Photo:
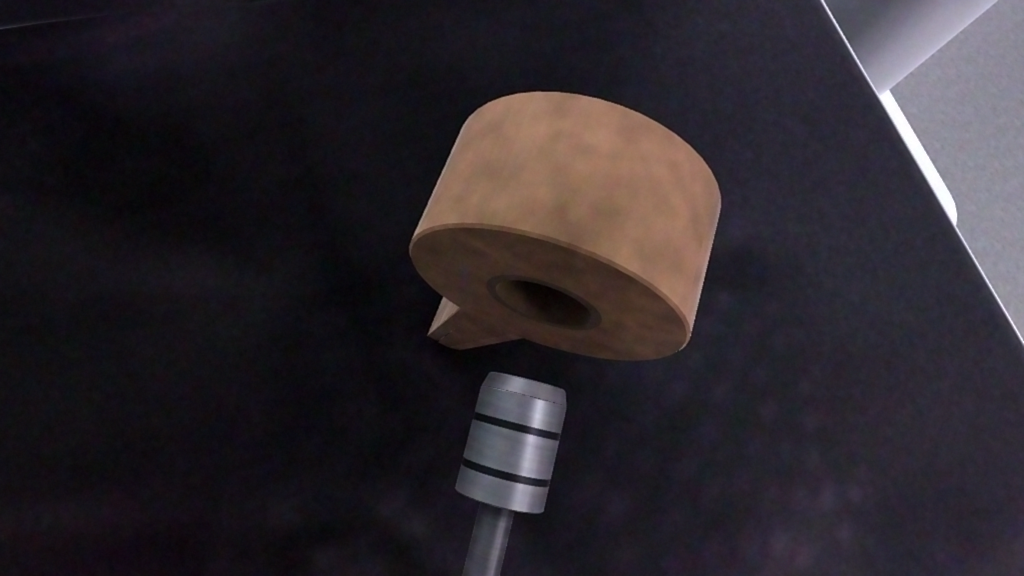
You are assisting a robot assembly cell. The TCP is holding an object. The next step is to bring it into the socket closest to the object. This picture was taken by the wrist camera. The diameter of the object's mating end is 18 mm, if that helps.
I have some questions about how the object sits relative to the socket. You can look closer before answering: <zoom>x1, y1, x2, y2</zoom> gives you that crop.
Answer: <zoom>330, 176, 730, 576</zoom>
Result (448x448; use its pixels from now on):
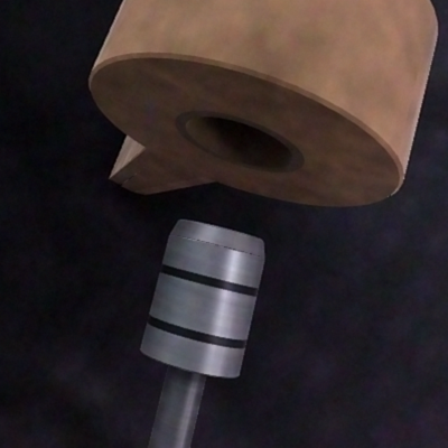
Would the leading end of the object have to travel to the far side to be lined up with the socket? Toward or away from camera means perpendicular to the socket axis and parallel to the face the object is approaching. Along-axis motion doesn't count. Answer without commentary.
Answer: No
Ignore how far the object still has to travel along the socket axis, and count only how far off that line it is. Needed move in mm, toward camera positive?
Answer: 5.1 mm
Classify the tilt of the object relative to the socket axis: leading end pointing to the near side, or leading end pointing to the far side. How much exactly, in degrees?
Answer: Near side, 8.9°
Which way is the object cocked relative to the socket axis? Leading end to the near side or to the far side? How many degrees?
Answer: Near side, 8.9°
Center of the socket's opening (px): (238, 143)
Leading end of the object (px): (221, 229)
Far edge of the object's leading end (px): (219, 231)
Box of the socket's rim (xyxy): [185, 116, 292, 167]
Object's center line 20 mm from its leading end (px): (194, 340)
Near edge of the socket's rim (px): (244, 123)
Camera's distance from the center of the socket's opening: 11.9 cm
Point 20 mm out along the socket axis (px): (203, 245)
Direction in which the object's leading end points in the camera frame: [0.24, -0.95, 0.20]
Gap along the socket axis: 15.3 mm
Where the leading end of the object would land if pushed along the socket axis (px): (245, 155)
